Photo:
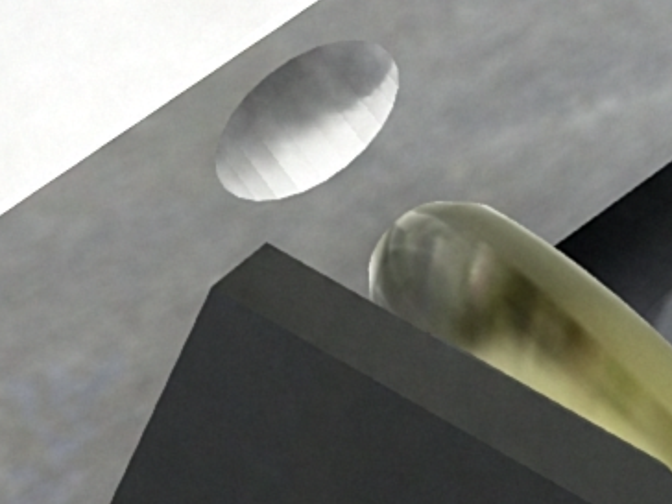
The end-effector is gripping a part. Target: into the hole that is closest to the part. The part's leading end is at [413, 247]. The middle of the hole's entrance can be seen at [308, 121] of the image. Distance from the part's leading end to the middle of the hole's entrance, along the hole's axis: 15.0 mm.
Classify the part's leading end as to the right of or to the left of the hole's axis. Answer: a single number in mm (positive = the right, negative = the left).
0
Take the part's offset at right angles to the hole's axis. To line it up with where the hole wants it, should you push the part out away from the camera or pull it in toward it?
Pull in
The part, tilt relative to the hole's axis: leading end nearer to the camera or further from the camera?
Further
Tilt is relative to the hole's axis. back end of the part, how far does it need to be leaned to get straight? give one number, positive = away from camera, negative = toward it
+4°
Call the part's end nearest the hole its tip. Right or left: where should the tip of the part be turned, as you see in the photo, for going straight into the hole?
right
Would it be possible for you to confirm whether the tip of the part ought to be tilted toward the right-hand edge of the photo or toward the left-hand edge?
It ought to be tilted toward the right-hand edge.
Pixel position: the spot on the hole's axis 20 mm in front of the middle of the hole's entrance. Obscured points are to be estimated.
[422, 266]
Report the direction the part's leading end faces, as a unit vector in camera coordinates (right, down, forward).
[-0.65, -0.49, 0.58]
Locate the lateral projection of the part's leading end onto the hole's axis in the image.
[392, 229]
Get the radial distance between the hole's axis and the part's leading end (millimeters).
5 mm
